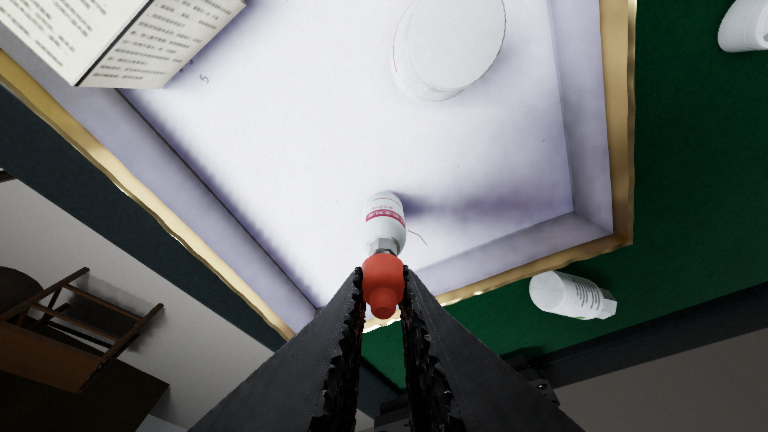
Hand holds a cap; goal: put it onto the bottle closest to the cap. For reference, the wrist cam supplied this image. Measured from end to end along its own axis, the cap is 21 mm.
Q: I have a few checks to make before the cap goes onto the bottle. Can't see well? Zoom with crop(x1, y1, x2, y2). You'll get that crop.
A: crop(320, 210, 460, 350)
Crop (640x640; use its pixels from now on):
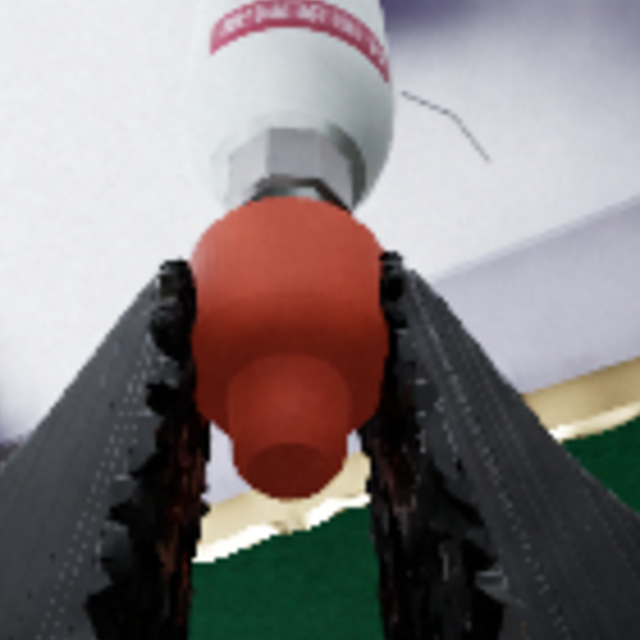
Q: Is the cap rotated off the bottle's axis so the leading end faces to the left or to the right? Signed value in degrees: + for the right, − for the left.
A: -0.1
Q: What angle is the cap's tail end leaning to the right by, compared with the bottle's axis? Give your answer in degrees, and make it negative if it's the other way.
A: 0.1
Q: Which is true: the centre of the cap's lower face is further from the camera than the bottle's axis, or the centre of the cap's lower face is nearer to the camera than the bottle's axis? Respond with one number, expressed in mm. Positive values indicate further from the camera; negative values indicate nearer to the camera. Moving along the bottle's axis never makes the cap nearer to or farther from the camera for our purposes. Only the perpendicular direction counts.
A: -5.2
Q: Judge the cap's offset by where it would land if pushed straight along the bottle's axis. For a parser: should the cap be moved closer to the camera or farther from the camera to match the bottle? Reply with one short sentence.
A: It should be moved farther from the camera.
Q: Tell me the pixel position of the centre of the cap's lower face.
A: (287, 276)
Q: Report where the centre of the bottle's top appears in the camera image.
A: (287, 228)
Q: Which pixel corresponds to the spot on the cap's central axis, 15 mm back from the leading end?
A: (288, 407)
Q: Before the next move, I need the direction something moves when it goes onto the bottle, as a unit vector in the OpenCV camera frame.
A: [-0.01, -0.47, 0.88]
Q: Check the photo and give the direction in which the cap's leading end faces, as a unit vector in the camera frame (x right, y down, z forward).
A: [-0.01, -0.48, 0.87]
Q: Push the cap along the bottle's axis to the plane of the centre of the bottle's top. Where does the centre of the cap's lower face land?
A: (287, 189)
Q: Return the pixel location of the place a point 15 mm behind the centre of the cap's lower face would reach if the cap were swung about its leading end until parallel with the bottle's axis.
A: (288, 404)
